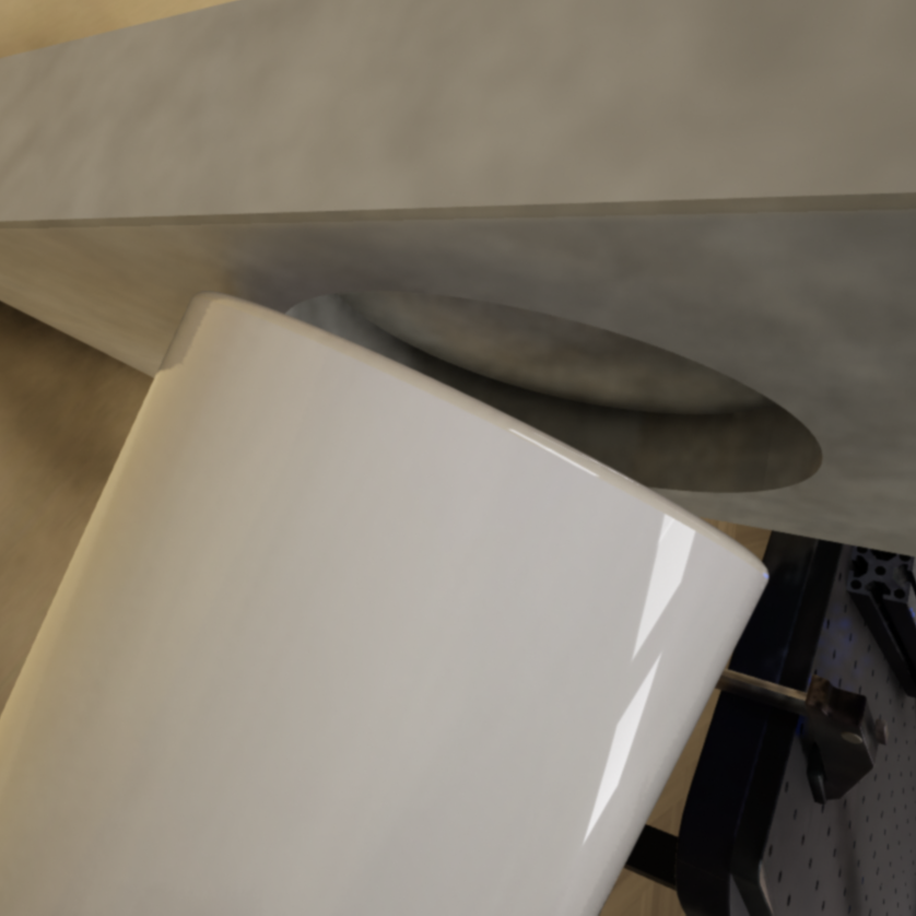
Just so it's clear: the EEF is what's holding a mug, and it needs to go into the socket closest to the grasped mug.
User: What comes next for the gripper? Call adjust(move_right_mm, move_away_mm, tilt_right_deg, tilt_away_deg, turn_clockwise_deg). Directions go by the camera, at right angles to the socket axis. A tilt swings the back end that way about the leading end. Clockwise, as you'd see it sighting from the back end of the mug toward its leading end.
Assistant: adjust(8.2, 17.9, 10, -8, 0)
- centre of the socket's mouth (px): [531, 409]
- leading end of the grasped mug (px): [469, 430]
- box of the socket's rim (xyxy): [281, 291, 820, 492]
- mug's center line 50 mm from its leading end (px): [308, 763]
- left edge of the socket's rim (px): [284, 342]
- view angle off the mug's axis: 86 degrees
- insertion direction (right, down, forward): [0.29, -0.92, 0.27]
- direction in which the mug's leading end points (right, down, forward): [0.45, -0.89, 0.11]
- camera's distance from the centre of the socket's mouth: 14.1 cm
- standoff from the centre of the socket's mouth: 10.1 mm
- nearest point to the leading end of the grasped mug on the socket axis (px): [516, 468]
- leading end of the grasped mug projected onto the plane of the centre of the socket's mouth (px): [487, 364]
